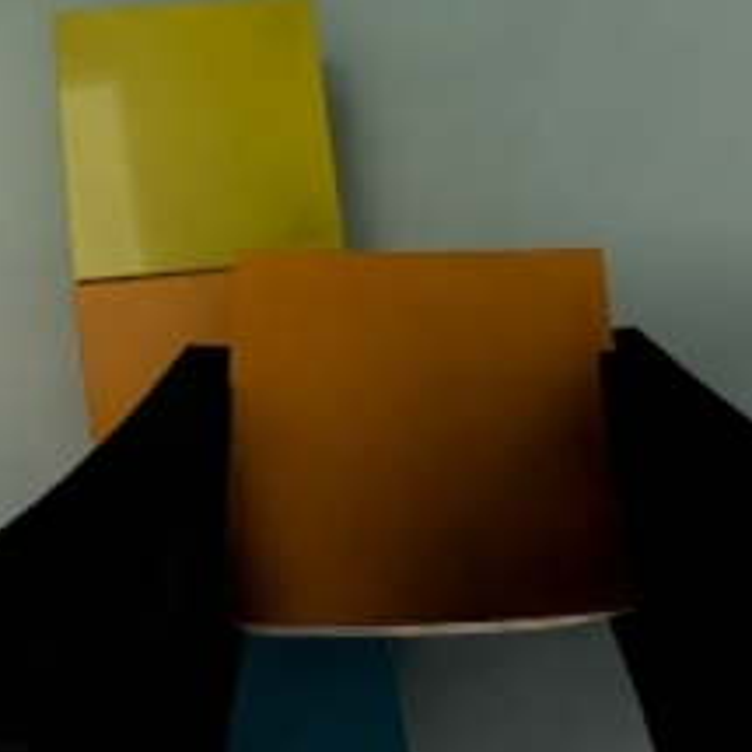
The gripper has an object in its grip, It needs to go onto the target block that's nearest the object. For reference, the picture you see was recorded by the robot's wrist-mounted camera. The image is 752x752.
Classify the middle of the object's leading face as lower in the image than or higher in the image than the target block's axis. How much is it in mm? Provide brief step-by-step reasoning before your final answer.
Leading end at (405,492), target block at (228,409)
Gap along the axis ≈ 10.1 mm
Pushed straight on, it lands at (393,481)
Its miss has a component of 70.9 px toward the bottom of the picture
Scale that way ≈ 6.73 px/mm
Offset = 70.9 / 6.73 = 10.5 mm
=> 10.5 mm lower
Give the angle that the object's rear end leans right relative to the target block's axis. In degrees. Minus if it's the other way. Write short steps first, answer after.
Leading end at (405,492)
30 mm back along its center line: (421,449)
If it were straight, that would be at (455,535)
The difference has a component of 30.8 px left
At about 9.13 px/mm, that's 30.8 / 9.13 = 3.4 mm
Its rear end leans asin(3.4 / 30) = 7° that way, so its leading end points right
=> -7
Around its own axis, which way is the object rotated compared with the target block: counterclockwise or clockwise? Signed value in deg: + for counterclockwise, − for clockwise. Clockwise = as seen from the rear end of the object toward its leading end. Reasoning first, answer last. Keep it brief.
Across its leading end, its midline runs from (256,491) to (552,486)
Matched to the target block, that would run from (258,514) to (548,464)
So it's rolled about 9° clockwise
=> -9
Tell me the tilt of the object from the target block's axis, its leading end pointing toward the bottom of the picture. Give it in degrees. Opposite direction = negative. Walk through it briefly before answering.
Leading end at (405,492)
30 mm back along its center line: (421,449)
If it were straight, that would be at (455,535)
The difference has a component of 84.9 px toward the top of the picture
At about 8.78 px/mm, that's 84.9 / 8.78 = 9.7 mm
Its rear end leans asin(9.7 / 30) = 19° that way, so its leading end points toward the bottom of the picture
=> +19
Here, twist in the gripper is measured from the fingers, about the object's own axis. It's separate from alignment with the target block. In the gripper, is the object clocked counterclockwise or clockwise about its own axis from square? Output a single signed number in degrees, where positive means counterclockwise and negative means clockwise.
0
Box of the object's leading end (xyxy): [255, 352, 562, 634]
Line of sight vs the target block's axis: 5°
